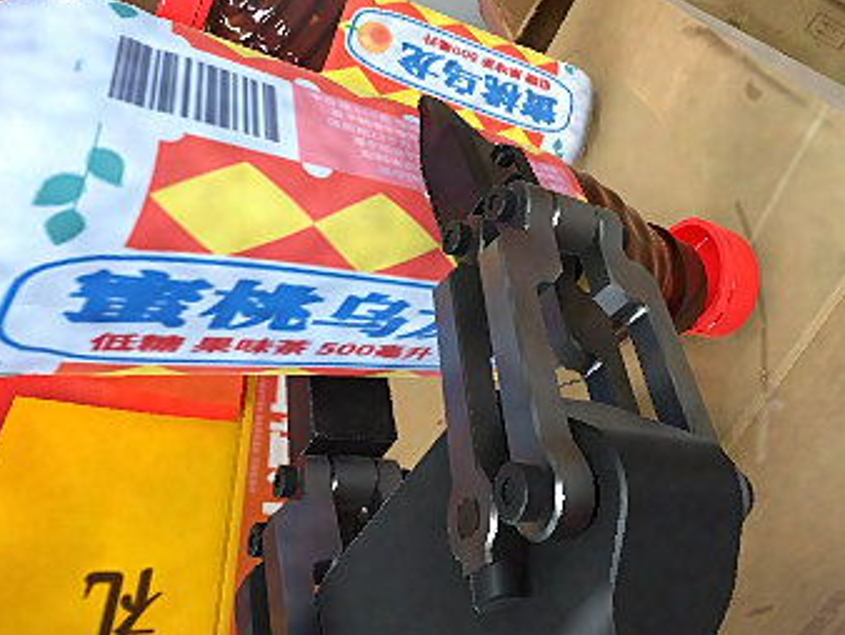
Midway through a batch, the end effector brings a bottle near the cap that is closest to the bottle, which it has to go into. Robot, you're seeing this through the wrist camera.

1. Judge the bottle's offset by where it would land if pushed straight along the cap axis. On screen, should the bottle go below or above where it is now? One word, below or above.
above
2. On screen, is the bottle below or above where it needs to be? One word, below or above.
below
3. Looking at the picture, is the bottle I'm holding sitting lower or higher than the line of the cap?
lower
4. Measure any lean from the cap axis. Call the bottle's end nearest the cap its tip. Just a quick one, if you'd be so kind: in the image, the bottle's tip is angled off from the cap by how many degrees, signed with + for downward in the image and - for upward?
-3°
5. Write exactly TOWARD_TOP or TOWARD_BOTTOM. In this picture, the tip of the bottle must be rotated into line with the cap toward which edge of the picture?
TOWARD_BOTTOM
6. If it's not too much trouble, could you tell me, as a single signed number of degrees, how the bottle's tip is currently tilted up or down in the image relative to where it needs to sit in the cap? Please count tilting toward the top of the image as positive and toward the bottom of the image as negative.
+3°
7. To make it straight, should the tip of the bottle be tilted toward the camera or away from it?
The tip should be tilted 10° toward the camera.
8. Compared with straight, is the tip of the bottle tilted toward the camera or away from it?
The tip is tilted 10° away from the camera.
